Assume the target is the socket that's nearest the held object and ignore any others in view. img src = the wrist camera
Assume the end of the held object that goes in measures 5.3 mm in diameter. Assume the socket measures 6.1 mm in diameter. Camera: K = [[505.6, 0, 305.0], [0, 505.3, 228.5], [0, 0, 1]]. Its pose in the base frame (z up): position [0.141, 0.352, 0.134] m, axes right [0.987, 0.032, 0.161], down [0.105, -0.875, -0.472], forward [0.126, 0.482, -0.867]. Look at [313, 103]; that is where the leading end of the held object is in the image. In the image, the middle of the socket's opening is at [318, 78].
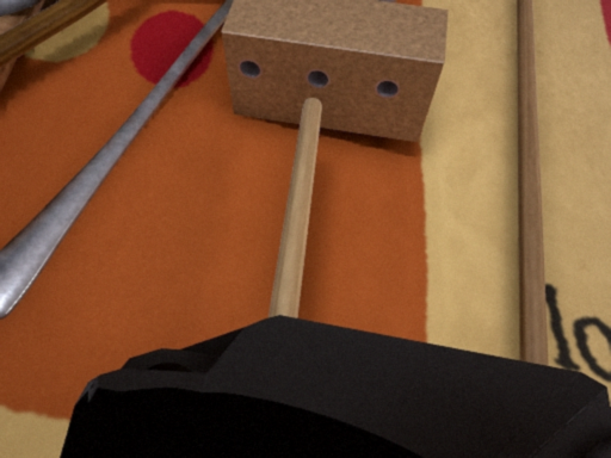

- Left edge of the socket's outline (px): [307, 76]
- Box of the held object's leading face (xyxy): [303, 95, 322, 110]
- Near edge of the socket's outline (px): [319, 71]
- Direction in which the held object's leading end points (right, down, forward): [0.11, -0.85, 0.52]
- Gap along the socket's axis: 14.3 mm
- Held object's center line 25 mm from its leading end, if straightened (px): [295, 175]
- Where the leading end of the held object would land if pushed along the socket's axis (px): [321, 67]
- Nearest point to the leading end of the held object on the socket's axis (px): [309, 114]

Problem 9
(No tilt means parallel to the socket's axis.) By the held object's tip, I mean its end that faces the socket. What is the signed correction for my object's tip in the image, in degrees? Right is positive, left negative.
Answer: 4°

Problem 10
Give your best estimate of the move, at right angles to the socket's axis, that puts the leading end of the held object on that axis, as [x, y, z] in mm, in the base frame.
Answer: [-0.2, 0.0, -4.7]

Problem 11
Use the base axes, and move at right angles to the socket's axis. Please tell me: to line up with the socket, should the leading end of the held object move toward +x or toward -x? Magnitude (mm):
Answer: -x, 0.2 mm

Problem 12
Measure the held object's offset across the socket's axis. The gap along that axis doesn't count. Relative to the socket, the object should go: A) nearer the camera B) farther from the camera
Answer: B

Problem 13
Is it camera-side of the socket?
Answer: Yes.

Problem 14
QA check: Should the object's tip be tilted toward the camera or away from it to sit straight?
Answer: The tip should be tilted 2° toward the camera.

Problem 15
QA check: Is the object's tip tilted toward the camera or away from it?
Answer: The tip is tilted 2° away from the camera.

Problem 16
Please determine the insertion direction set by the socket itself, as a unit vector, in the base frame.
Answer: [0.15, 0.99, 0.00]
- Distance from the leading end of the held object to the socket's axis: 4.7 mm
